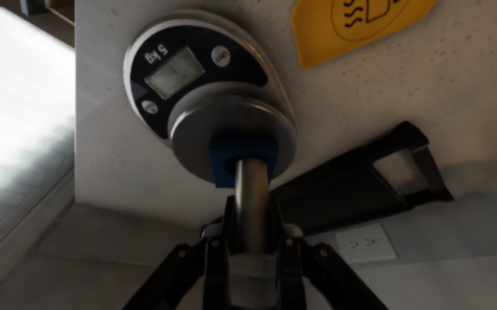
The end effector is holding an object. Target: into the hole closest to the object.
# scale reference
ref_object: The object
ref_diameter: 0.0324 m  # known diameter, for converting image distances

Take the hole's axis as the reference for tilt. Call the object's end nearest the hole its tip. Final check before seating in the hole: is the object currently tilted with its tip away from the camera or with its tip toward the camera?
It is tilted with its tip 2° toward the camera.
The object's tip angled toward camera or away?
toward
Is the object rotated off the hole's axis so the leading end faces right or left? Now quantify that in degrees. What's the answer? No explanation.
left, 1 degree
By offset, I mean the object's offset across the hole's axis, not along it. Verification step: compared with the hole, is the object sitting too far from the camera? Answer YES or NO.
NO
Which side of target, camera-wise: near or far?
Near.
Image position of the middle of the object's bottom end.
(251, 165)
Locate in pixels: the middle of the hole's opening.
(239, 166)
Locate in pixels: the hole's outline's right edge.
(255, 167)
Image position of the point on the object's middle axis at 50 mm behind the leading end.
(251, 213)
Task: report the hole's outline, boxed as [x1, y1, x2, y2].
[223, 156, 255, 176]
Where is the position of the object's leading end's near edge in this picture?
(252, 155)
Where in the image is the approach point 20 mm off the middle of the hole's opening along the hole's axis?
(238, 182)
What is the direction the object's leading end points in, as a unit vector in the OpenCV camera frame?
[0.00, -0.76, 0.65]
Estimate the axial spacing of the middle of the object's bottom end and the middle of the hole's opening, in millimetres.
2 mm
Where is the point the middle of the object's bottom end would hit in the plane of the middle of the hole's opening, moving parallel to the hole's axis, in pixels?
(251, 164)
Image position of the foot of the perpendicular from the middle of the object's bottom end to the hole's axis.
(239, 168)
